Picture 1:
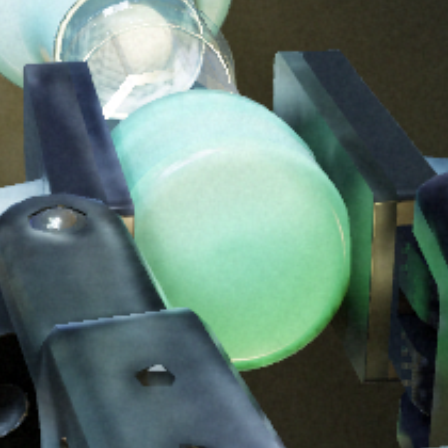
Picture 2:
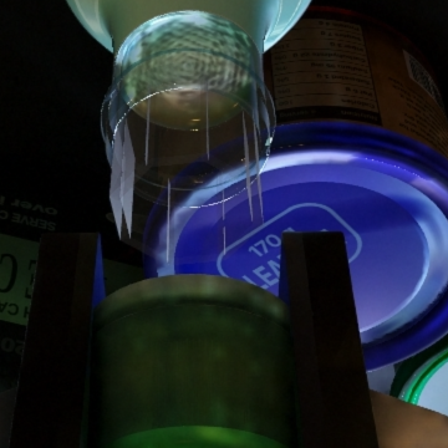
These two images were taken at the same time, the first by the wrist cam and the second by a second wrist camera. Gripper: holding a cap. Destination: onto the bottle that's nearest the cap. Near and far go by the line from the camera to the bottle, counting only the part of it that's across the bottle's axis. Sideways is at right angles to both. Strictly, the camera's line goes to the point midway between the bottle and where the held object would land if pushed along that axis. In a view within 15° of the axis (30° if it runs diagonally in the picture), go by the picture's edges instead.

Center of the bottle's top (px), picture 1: [169, 140]
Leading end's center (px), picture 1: [197, 198]
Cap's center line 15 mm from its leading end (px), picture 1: [224, 242]
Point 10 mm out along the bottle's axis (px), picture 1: [185, 175]
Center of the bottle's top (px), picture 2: [186, 211]
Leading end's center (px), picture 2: [190, 332]
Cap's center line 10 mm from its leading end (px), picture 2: [192, 407]
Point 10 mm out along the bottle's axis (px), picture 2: [186, 265]
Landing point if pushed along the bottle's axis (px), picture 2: [190, 221]
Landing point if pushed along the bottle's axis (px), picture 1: [166, 127]
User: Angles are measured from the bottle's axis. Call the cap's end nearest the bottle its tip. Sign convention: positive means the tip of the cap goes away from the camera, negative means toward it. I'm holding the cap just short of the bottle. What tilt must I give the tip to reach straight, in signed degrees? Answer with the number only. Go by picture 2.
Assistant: 10
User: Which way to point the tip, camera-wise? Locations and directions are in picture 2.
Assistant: Away from the camera.
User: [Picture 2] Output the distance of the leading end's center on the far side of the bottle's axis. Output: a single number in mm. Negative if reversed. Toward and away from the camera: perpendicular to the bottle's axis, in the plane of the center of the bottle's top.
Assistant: 1.8
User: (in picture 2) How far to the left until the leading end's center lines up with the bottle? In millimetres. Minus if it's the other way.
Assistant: 0.5
